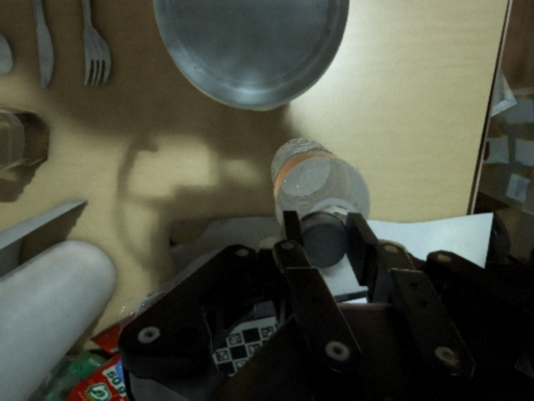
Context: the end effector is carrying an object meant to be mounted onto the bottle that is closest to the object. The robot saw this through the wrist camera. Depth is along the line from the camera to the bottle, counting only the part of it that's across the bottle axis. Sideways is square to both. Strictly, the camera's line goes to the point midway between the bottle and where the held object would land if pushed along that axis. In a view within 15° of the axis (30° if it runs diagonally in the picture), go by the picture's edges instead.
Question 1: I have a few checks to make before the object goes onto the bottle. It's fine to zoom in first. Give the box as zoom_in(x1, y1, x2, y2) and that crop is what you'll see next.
zoom_in(220, 150, 380, 310)
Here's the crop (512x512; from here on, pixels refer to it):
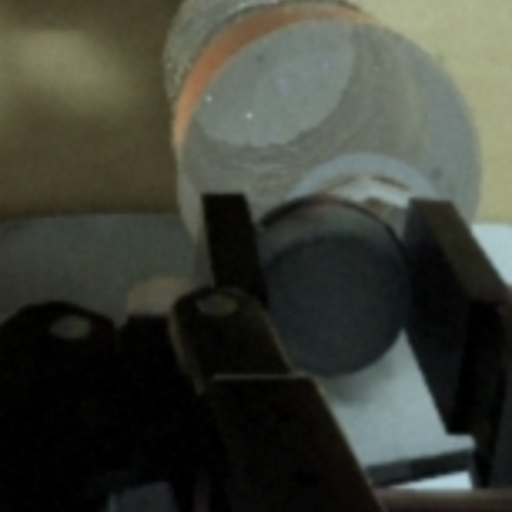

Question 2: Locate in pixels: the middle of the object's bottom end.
(319, 279)

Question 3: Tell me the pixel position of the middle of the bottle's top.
(371, 256)

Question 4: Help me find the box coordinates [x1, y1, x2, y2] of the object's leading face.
[232, 194, 406, 360]

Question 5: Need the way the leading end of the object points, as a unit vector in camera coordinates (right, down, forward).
[-0.01, -0.26, 0.97]

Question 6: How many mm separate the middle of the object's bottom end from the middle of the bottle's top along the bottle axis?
3.9 mm

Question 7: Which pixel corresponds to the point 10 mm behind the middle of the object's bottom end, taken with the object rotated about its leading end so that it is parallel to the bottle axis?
(329, 303)

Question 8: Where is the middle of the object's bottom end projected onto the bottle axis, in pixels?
(376, 265)

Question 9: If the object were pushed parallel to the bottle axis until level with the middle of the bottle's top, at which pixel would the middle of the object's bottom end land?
(315, 270)

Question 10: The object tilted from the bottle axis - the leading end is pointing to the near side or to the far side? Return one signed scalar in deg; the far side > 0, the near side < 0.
0.7

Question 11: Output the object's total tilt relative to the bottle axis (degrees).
1.0
